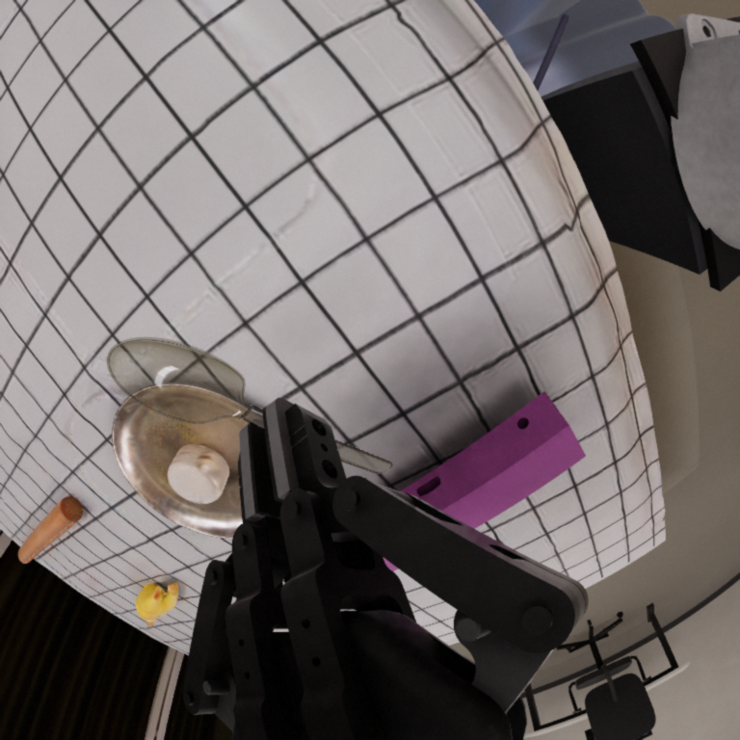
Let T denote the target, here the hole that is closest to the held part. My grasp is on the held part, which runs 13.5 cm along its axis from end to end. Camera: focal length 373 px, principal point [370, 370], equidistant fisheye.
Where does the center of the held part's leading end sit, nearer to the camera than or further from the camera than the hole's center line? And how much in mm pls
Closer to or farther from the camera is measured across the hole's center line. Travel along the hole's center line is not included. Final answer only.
Further, 10.3 mm
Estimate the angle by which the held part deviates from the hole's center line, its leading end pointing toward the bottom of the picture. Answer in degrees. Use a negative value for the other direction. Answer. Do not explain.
-3
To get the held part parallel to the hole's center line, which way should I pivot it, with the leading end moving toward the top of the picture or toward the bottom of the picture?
Down
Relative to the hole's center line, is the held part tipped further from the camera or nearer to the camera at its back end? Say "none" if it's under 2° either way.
Nearer
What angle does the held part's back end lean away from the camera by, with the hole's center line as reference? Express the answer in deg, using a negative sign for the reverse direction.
-5
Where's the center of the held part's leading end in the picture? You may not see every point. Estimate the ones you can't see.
[388, 469]
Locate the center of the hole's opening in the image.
[428, 487]
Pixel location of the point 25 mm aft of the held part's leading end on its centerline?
[356, 457]
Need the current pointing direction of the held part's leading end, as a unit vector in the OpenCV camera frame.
[0.60, 0.41, 0.69]
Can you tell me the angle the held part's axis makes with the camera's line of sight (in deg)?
37°
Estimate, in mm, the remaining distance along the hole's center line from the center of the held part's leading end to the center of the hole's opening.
22.9 mm
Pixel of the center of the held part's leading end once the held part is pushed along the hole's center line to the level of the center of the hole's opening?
[414, 481]
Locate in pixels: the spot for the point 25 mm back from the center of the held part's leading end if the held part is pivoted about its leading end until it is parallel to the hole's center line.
[355, 453]
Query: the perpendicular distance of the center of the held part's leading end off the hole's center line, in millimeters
10.4 mm
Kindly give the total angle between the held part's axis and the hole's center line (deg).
6°
